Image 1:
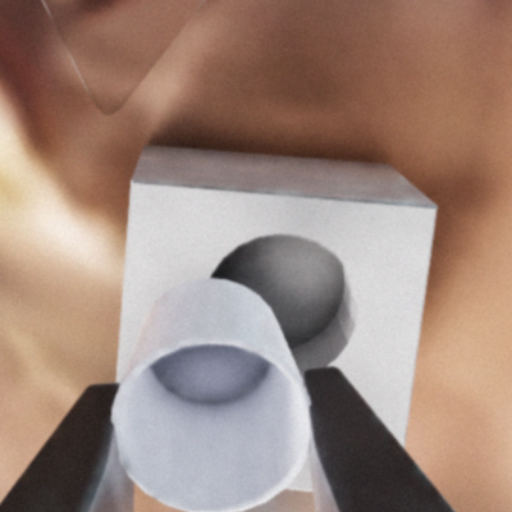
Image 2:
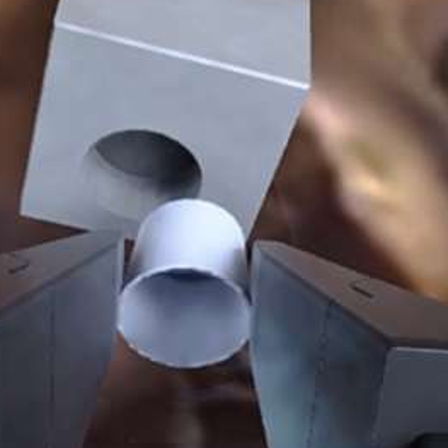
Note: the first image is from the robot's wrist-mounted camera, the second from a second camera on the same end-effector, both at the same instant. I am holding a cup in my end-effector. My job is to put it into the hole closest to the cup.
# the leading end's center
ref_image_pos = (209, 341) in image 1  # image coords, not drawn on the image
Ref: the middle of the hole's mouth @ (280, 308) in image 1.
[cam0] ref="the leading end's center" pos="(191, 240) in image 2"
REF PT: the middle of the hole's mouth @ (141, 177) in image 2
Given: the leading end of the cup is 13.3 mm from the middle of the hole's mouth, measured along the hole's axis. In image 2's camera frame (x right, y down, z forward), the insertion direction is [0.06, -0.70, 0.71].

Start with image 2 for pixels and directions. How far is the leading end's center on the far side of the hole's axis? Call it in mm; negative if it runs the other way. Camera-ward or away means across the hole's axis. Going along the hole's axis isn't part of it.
+0.7
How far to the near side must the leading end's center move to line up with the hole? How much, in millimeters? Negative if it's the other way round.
+0.7
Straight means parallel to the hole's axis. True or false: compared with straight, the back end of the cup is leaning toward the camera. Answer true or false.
true
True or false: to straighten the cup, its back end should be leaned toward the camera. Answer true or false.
false
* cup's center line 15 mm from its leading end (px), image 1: (211, 406)
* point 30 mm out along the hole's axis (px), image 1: (304, 401)
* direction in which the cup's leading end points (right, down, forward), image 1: [0.02, -0.28, 0.96]
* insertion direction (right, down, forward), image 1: [0.02, -0.17, 0.98]
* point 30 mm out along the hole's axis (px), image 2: (121, 303)
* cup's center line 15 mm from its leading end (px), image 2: (185, 299)
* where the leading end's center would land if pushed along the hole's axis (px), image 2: (196, 187)
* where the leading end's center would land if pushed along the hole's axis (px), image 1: (208, 306)
